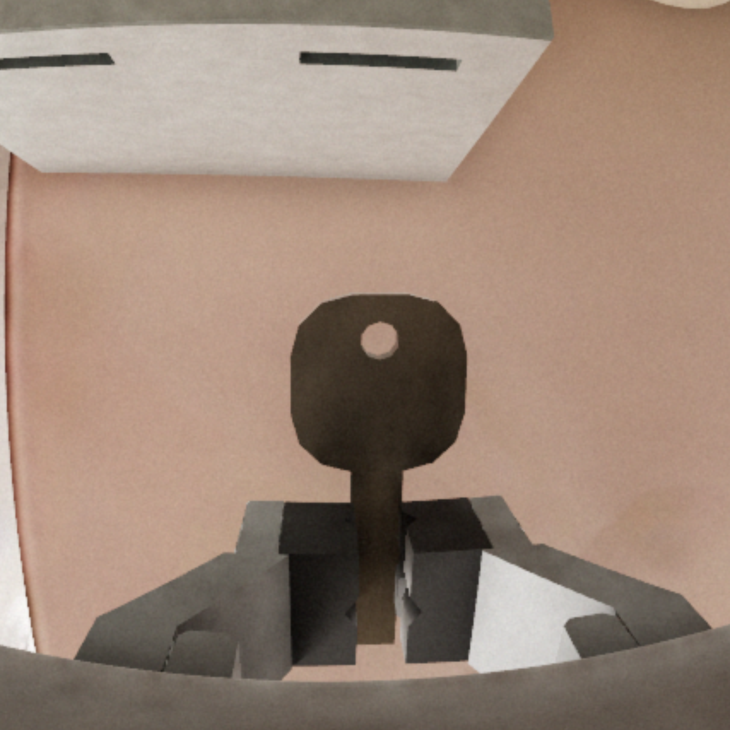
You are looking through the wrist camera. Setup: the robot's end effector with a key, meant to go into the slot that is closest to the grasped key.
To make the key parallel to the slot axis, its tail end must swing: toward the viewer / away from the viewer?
toward
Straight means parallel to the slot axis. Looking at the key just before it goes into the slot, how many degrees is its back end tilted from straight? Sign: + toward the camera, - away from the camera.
-11°
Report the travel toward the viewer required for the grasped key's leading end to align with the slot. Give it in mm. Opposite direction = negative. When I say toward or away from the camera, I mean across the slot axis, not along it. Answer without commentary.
-4.3
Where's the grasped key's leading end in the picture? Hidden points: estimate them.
(379, 293)
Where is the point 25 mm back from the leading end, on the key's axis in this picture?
(376, 474)
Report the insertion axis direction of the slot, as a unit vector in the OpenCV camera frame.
[0.03, -0.98, 0.18]
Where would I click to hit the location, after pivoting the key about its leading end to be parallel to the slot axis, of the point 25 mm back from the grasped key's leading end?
(373, 484)
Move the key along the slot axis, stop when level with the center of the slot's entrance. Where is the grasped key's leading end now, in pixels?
(381, 47)
